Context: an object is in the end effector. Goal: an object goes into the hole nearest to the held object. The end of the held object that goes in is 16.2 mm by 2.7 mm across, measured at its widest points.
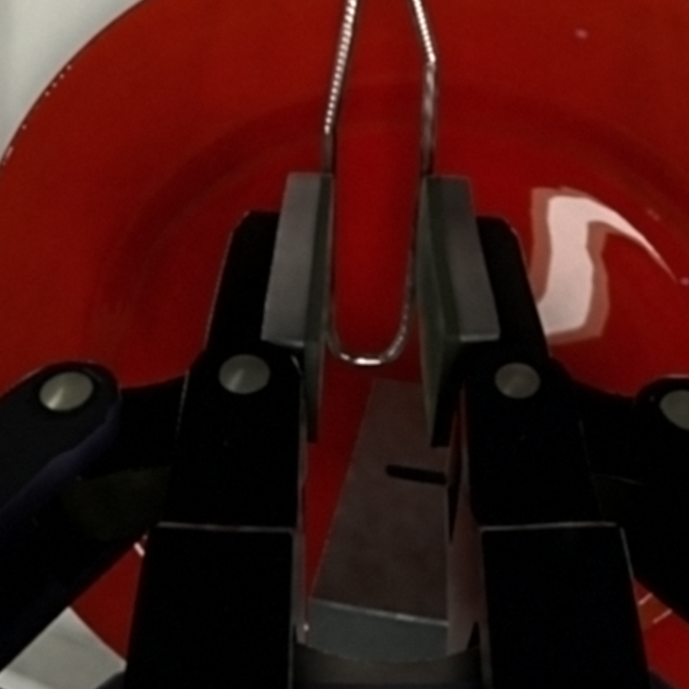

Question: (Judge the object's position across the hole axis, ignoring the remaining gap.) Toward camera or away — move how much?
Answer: 4.8 mm toward the camera.
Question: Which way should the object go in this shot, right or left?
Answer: It should go right.
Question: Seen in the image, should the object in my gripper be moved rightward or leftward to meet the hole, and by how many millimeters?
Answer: Rightward, 14.1 mm
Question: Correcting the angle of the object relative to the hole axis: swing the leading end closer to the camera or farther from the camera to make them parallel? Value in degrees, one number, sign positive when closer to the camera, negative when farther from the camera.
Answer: -1
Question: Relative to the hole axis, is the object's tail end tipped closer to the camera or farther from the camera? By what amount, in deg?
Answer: farther, 1°
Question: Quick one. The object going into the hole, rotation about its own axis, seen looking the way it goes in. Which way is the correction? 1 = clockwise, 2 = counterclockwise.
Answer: 1
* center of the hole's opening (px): x=428, y=476
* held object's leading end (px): x=364, y=364
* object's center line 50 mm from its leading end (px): x=383, y=102
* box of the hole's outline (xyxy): [384, 464, 472, 487]
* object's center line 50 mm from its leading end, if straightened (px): x=384, y=105
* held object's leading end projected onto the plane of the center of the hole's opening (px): x=357, y=451
